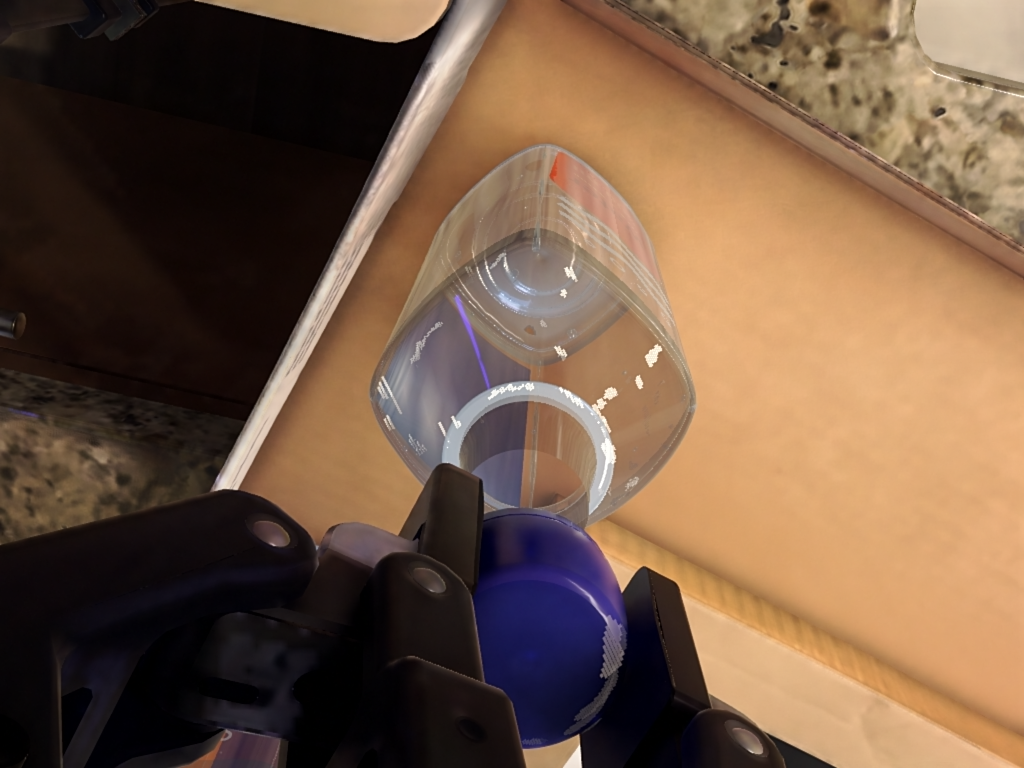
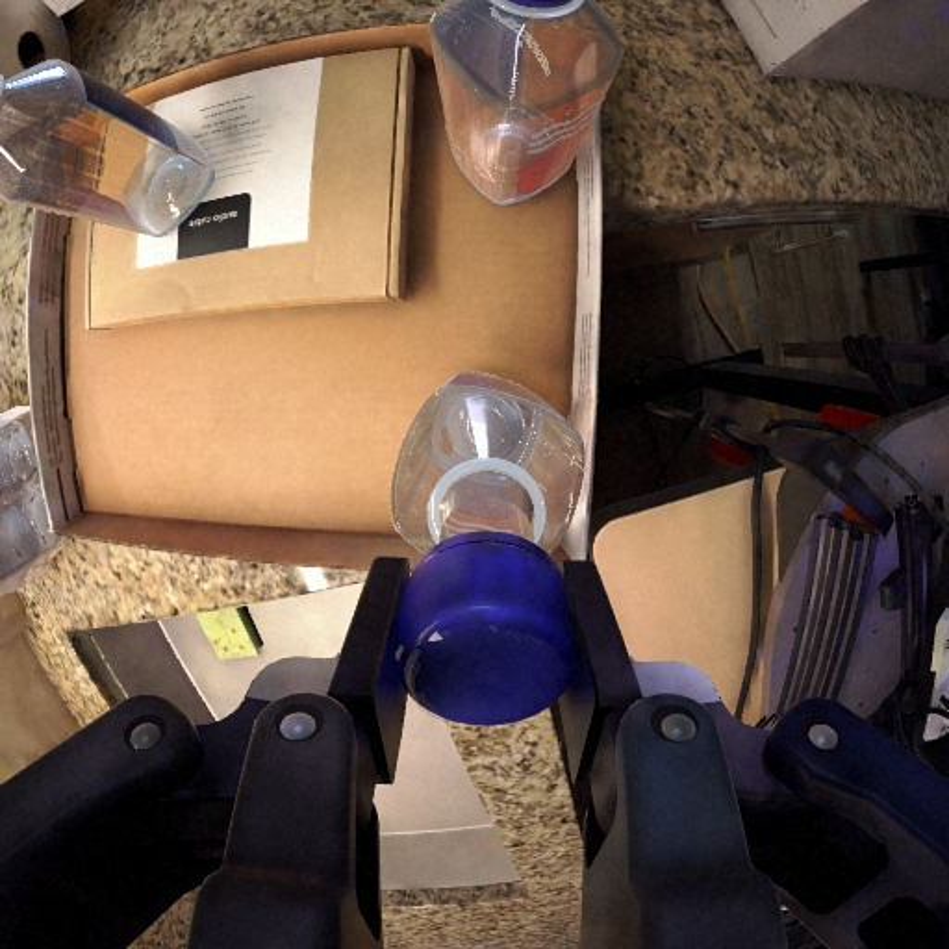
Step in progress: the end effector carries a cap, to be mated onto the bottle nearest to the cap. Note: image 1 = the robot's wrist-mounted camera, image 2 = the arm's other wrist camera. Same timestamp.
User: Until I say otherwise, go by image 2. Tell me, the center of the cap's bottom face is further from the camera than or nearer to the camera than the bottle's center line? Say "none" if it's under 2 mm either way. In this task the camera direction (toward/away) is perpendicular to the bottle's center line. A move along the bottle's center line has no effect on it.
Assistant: none
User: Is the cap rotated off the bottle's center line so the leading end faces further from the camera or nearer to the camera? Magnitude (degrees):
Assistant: 9.5° nearer
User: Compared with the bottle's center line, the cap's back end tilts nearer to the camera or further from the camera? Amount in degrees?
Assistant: 9.5° further
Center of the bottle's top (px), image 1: (524, 508)
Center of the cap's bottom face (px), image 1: (518, 594)
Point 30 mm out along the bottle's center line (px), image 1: (517, 603)
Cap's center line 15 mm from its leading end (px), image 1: (523, 640)
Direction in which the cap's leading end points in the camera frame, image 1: [-0.04, -0.24, 0.97]
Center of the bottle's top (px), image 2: (487, 541)
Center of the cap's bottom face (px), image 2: (486, 594)
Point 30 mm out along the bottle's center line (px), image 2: (487, 605)
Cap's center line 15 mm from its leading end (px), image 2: (485, 650)
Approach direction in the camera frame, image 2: [0.02, -0.26, 0.97]
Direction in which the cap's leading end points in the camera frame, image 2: [0.03, -0.41, 0.91]
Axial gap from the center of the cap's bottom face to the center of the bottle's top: 26.6 mm
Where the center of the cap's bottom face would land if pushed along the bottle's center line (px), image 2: (486, 540)
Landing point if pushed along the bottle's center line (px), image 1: (524, 511)
